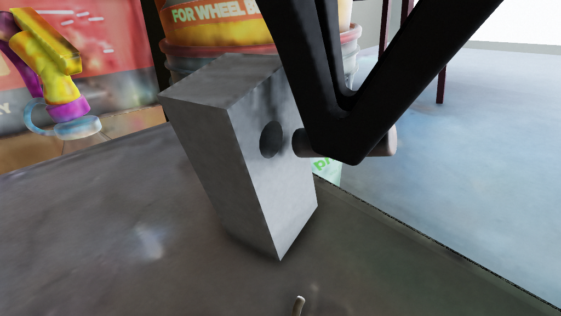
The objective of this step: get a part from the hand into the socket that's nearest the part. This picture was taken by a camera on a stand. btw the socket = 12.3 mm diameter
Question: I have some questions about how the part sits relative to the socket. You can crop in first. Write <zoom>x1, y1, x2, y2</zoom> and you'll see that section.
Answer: <zoom>210, 50, 420, 260</zoom>
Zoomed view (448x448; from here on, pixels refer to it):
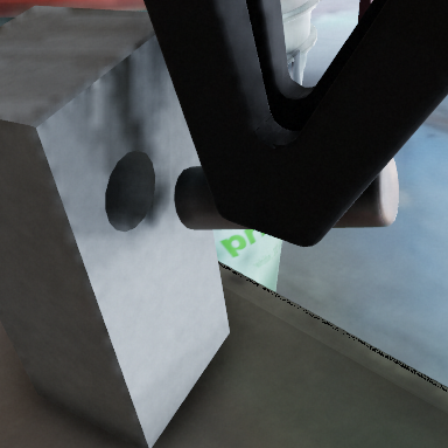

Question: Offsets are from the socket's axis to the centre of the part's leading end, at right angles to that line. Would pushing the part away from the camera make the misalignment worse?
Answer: Yes

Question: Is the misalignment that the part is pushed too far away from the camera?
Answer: Yes

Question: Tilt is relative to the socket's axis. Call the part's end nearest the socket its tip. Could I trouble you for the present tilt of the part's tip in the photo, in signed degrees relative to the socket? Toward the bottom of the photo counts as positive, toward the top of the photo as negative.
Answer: +14°

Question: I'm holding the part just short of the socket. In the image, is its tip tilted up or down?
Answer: Down

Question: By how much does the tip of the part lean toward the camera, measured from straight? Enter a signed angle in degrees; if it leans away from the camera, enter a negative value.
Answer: -4°

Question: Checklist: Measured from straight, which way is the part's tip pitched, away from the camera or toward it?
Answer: The tip is pitched 4° away from the camera.
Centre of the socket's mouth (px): [131, 191]
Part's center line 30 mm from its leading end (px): [385, 188]
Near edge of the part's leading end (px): [171, 194]
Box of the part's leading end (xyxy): [171, 167, 205, 229]
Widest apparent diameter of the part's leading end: 62 px
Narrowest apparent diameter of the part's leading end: 33 px
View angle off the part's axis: 58°
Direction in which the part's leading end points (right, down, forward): [-0.81, 0.01, 0.58]

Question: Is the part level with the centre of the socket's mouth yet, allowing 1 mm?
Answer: No
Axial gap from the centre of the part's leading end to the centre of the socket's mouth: 4.9 mm
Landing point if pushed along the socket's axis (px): [163, 192]
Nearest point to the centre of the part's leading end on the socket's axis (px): [158, 198]
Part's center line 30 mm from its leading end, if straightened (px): [381, 245]
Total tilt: 15°
